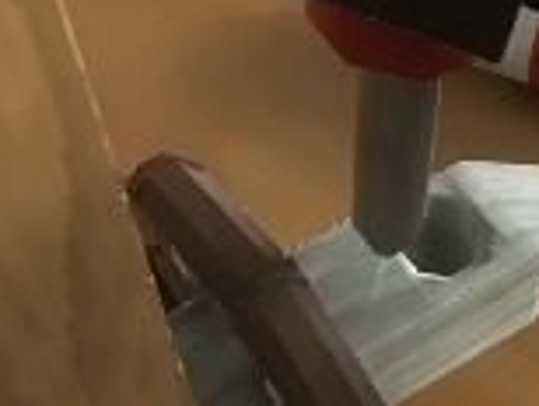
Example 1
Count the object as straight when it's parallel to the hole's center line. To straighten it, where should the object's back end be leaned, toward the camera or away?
It should be leaned toward the camera.

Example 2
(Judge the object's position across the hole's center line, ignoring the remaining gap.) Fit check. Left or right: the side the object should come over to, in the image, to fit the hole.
Right

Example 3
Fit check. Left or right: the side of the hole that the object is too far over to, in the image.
Left

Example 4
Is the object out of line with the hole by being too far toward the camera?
Yes

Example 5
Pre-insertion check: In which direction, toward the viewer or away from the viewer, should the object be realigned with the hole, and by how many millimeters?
Away from the viewer, 3 mm

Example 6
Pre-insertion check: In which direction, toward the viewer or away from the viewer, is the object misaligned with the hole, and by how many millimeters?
Toward the viewer, 3 mm

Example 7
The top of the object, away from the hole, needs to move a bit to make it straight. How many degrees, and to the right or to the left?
4° to the left

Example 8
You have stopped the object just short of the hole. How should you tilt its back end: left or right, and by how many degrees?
Left, 4°

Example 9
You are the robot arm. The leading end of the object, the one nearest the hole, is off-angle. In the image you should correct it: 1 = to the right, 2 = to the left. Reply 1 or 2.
1
